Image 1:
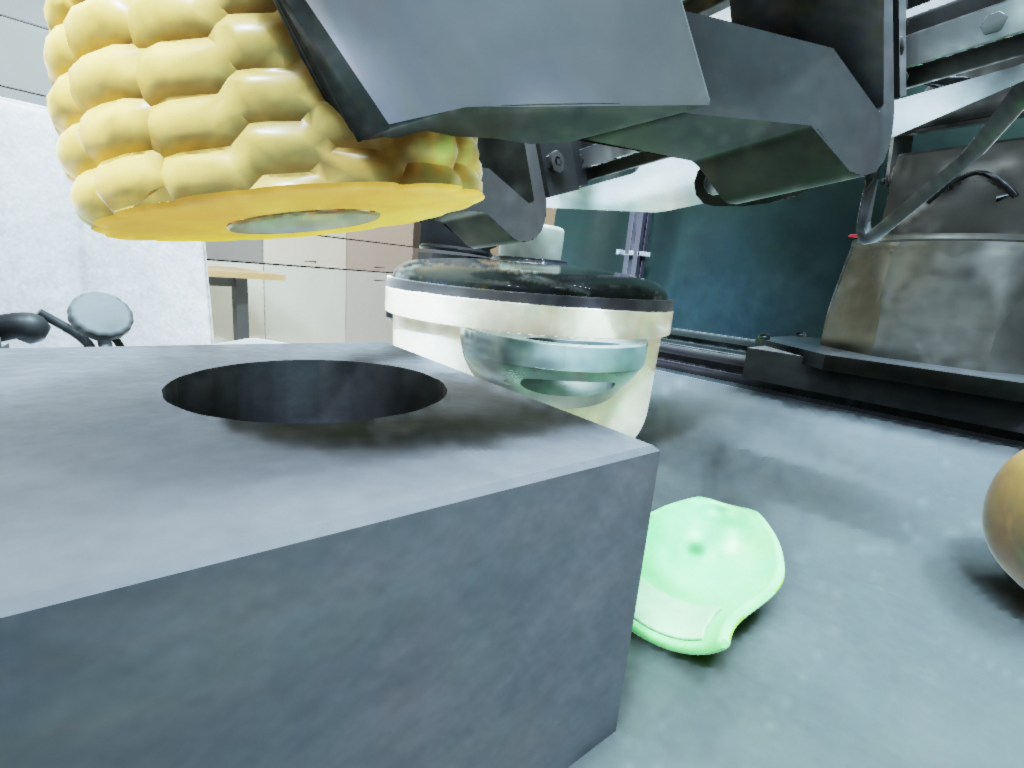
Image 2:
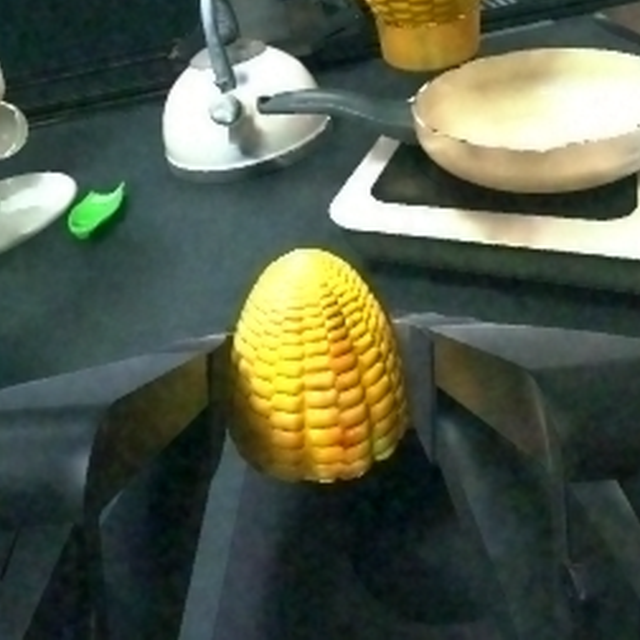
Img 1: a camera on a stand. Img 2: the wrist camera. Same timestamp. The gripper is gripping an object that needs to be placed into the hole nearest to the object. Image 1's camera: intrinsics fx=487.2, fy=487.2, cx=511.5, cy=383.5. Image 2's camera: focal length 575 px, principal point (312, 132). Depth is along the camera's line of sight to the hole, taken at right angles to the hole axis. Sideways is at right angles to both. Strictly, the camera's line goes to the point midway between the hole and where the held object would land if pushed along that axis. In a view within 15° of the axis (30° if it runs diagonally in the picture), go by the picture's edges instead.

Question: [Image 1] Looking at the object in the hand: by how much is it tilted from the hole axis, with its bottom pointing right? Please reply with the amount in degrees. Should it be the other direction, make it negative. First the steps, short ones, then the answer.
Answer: Bottom at (310, 223)
20 mm back along its center line: (267, 17)
If it were straight, that would be at (309, 19)
The difference has a component of 44.0 px left
At about 11.12 px/mm, that's 44.0 / 11.12 = 4.0 mm
Its rear end leans asin(4.0 / 20) = 12° that way, so its bottom points right
Final answer: 12
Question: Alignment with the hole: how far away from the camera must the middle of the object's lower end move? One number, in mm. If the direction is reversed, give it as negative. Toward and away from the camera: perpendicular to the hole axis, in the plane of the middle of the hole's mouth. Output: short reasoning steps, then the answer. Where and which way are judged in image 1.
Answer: Image 1: bottom at (310, 223), hole at (318, 384)
Image 2: bottom at (318, 412), hole at (434, 510)
Let g be the gap along the axis, d the offset away from image 1's camera, and s the offset to the right in image 1
s ≈ -0.8 mm
In image 1 it looks 17.9 mm out along the axis: 0.97 g + 0.23 d = 17.9
In image 2 it looks -21.3 mm across the axis (right is positive): 0.94 d - 0.35 s = -21.3
Solving: g = 23.9 mm, d = -23.0 mm
Final answer: 23.0
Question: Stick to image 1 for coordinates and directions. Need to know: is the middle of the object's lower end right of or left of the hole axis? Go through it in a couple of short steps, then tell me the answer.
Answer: Bottom at (310, 223), hole at (318, 384)
Gap along the axis ≈ 23.9 mm
Pushed straight in, it lands at (312, 428)
Its miss has a component of 6.4 px left
Scale that way ≈ 7.5 px/mm
Offset = 6.4 / 7.5 = 0.9 mm
Final answer: left
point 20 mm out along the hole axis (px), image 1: (318, 259)
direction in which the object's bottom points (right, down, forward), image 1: [0.12, 0.96, 0.24]
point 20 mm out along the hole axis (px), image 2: (423, 448)
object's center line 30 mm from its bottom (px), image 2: (307, 290)
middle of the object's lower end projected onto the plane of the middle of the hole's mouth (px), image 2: (337, 483)
